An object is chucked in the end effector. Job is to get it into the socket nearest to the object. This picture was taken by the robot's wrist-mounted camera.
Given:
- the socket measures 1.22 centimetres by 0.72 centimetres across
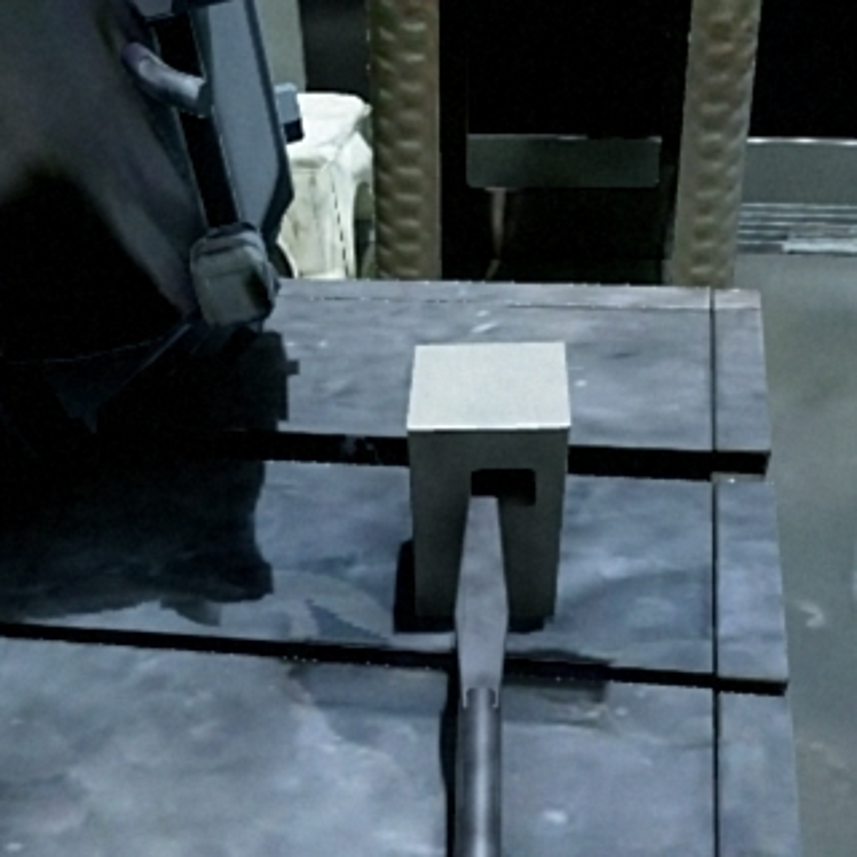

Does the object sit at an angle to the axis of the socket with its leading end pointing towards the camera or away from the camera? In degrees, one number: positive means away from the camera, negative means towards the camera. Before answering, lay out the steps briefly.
Leading end at [482, 498]
50 mm back along its center line: [480, 710]
If it were straight, that would be at [478, 674]
The difference has a component of 37.9 px away from the camera
At about 5.25 px/mm, that's 37.9 / 5.25 = 7.2 mm
Its back end leans asin(7.2 / 50) = 8° that way, so its leading end points towards the camera
Final answer: -8

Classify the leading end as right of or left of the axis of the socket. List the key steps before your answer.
Leading end at [482, 498], socket at [503, 488]
Gap along the axis ≈ 3.3 mm
Pushed straight in, it lands at [482, 489]
Its miss has a component of 20.2 px left
Scale that way ≈ 5.49 px/mm
Offset = 20.2 / 5.49 = 3.7 mm
Final answer: left
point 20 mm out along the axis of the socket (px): [503, 550]
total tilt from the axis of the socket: 8°
